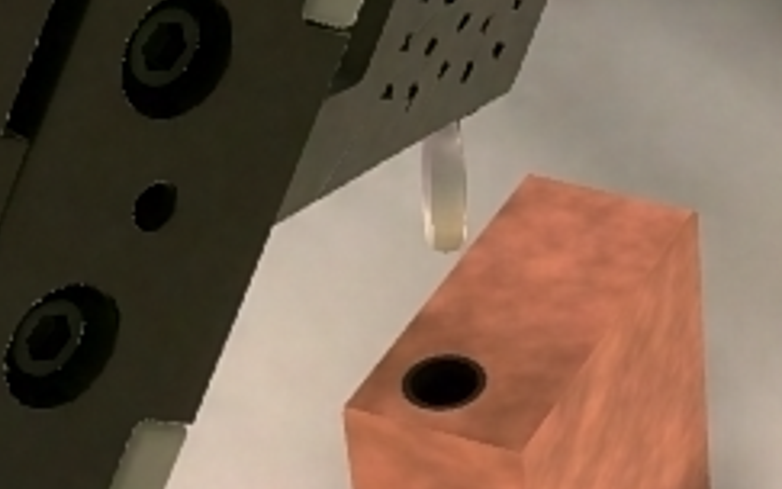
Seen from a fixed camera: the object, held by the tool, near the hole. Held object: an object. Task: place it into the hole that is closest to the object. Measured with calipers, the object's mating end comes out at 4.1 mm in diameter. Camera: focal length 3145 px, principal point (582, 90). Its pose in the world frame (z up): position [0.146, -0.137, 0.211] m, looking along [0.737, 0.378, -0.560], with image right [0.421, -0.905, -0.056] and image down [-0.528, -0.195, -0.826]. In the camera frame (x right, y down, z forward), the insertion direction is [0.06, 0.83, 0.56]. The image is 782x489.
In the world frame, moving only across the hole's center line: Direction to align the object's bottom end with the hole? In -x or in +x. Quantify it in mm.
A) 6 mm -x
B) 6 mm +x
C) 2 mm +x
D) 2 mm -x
A
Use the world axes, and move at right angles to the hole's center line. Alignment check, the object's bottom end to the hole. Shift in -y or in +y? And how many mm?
2 mm -y
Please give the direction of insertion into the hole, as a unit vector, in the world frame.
[0.00, 0.00, -1.00]
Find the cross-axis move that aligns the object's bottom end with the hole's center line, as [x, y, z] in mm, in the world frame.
[-6.4, -2.2, 0.0]
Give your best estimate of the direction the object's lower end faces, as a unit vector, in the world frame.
[-0.08, 0.03, -1.00]
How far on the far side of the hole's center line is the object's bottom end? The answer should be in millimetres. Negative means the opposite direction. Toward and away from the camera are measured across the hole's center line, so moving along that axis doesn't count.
7
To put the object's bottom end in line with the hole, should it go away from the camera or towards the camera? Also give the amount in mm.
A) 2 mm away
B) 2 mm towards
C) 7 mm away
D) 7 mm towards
D
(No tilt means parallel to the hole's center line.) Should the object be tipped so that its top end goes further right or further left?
left
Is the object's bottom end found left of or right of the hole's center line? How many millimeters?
1 mm right
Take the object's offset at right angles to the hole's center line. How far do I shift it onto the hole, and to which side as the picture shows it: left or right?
1 mm to the left
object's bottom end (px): (446, 246)
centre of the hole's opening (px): (444, 382)
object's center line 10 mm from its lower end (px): (444, 150)
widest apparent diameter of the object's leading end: 41 px
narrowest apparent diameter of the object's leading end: 23 px
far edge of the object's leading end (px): (444, 235)
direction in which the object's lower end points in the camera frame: [0.00, 0.86, 0.52]
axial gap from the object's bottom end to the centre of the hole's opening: 10 mm
